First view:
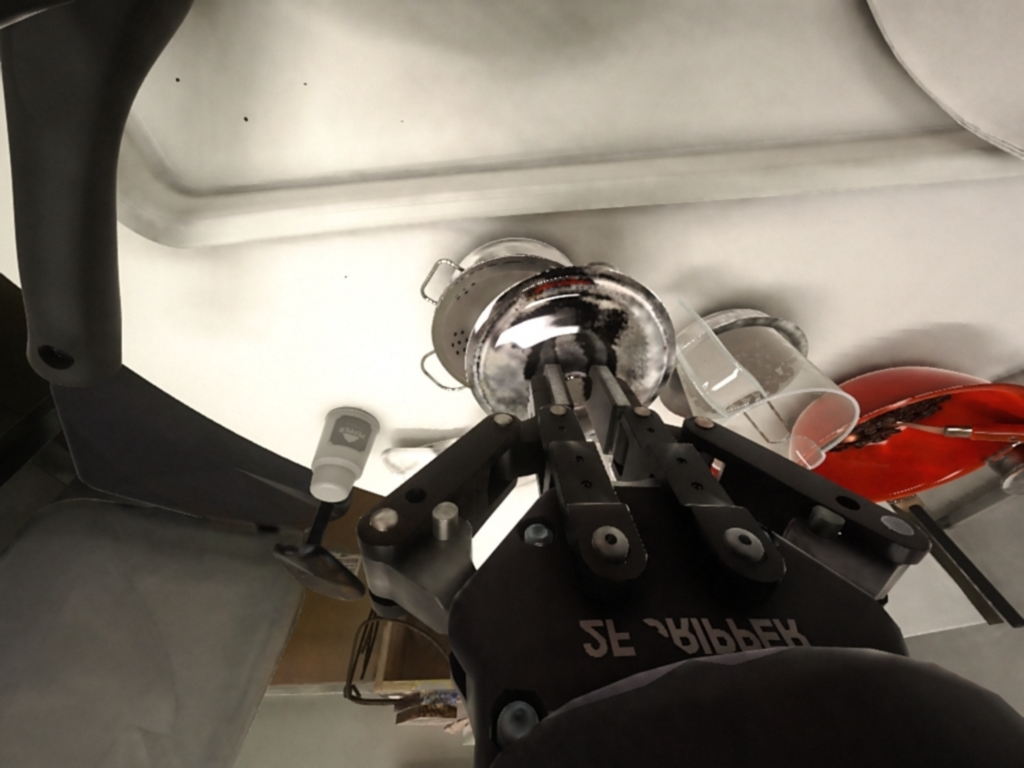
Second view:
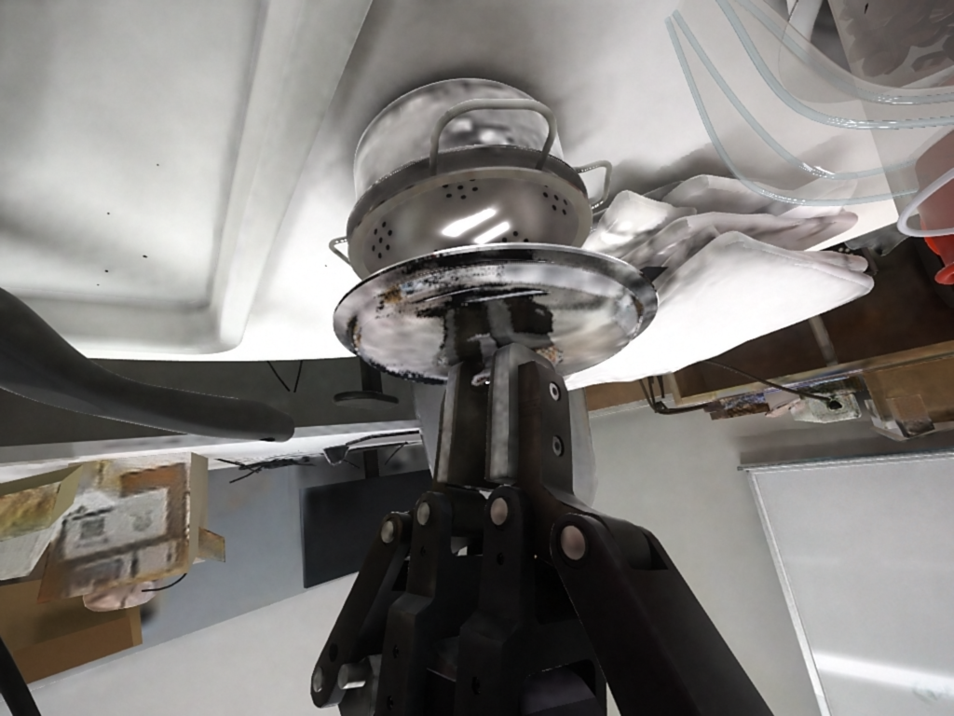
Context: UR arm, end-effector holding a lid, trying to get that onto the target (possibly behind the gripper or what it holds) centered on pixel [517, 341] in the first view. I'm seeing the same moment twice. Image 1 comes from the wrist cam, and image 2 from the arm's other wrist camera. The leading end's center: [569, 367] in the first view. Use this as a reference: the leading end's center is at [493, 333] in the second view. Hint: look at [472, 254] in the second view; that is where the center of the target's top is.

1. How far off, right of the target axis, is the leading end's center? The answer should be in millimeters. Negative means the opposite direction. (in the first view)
+25.2
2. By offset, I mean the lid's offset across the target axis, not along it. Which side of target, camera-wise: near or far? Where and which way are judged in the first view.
Near.
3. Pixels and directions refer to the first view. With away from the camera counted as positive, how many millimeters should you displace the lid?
15.9 mm
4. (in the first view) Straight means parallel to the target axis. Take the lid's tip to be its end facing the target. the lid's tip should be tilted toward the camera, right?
yes
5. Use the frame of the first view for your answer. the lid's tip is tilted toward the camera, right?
no
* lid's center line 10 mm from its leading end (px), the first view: [572, 379]
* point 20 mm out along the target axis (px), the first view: [518, 364]
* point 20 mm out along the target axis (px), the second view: [479, 298]
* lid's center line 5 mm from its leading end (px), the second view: [494, 348]
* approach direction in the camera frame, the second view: [-0.16, -0.96, 0.24]
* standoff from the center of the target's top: 44.9 mm
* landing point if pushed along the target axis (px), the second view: [471, 211]
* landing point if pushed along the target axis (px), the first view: [558, 313]
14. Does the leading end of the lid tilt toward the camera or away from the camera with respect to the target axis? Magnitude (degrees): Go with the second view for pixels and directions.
5° away
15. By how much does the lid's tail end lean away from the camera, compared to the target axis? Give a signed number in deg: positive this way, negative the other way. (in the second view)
-5
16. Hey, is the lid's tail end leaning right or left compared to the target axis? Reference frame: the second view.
left
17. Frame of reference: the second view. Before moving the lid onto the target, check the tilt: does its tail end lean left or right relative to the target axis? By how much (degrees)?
6° left
